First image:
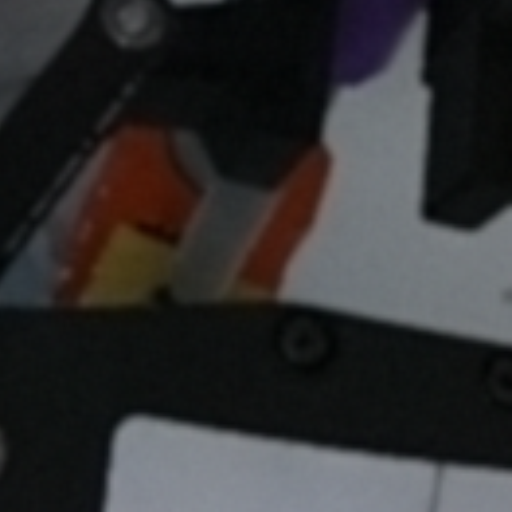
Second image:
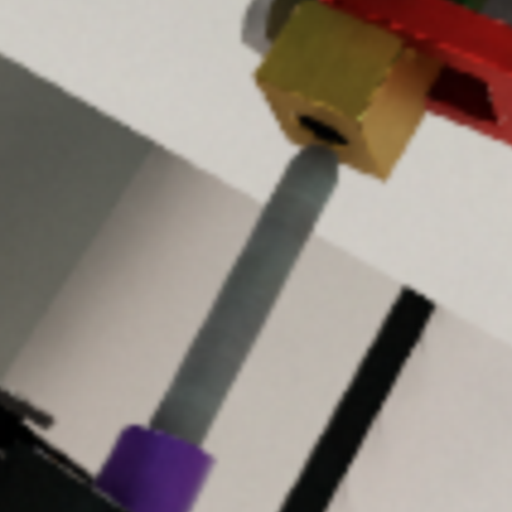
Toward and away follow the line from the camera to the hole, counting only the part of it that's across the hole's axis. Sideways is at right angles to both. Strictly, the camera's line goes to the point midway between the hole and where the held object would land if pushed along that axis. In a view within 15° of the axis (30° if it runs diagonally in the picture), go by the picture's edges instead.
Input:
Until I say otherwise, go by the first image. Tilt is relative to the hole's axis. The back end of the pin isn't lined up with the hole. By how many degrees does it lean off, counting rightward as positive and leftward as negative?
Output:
-2°
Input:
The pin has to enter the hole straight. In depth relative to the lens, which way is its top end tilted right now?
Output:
Away from the lens
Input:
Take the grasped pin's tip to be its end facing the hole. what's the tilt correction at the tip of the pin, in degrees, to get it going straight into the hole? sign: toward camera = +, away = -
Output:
-3°
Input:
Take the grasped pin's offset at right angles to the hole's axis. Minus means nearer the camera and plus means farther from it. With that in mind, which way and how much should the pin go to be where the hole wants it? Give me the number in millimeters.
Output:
-2.0 mm
